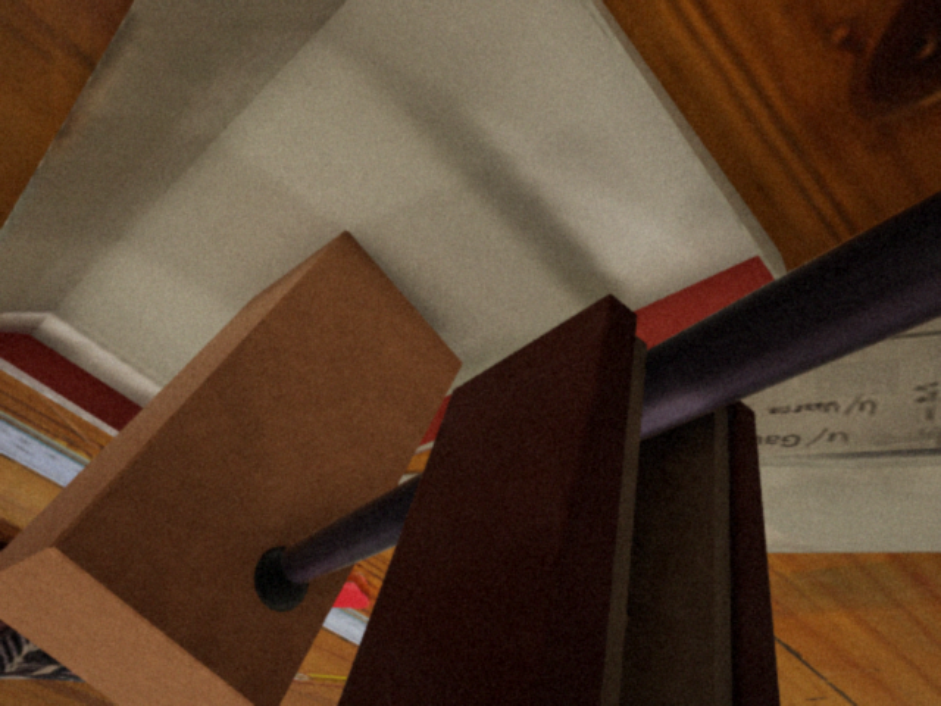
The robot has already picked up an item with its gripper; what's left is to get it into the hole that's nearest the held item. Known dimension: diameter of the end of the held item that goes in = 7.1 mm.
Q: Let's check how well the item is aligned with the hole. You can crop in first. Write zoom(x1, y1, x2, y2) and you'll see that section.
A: zoom(190, 430, 410, 650)
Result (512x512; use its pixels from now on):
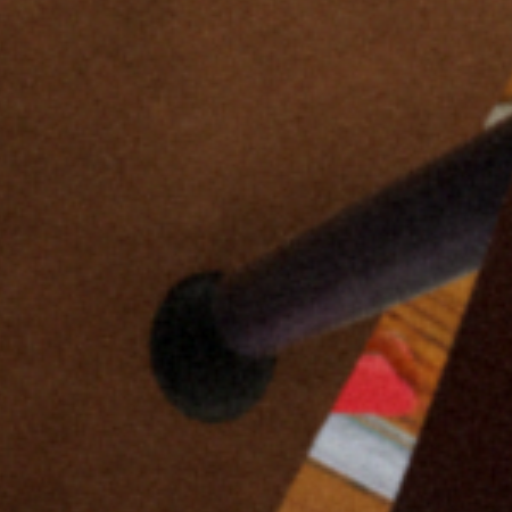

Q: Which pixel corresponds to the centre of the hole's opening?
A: [215, 345]

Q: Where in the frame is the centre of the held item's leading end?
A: [248, 312]

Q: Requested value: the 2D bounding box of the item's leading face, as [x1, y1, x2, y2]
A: [204, 265, 290, 360]

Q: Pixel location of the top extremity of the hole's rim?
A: [201, 281]

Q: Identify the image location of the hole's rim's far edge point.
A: [267, 330]

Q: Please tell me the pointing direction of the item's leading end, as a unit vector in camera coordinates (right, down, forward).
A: [-0.62, 0.41, 0.67]

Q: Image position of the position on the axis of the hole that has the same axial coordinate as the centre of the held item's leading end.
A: [239, 338]

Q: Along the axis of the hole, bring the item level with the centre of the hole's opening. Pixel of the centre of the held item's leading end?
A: [224, 319]

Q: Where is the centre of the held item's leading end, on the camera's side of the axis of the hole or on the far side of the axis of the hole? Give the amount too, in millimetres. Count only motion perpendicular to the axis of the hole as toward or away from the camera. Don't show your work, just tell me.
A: 1 mm to the far side

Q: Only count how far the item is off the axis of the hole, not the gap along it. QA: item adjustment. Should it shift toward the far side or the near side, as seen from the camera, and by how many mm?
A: Near side, 1 mm

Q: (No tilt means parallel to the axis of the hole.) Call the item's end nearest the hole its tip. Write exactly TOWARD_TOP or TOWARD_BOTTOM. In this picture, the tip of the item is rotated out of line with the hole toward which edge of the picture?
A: TOWARD_BOTTOM

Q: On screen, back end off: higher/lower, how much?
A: Higher, 4°

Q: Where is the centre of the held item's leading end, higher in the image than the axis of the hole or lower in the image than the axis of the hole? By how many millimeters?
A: 2 mm higher

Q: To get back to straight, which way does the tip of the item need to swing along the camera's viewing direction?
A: Toward the camera

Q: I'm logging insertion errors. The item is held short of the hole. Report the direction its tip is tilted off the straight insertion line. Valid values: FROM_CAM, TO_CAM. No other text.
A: FROM_CAM
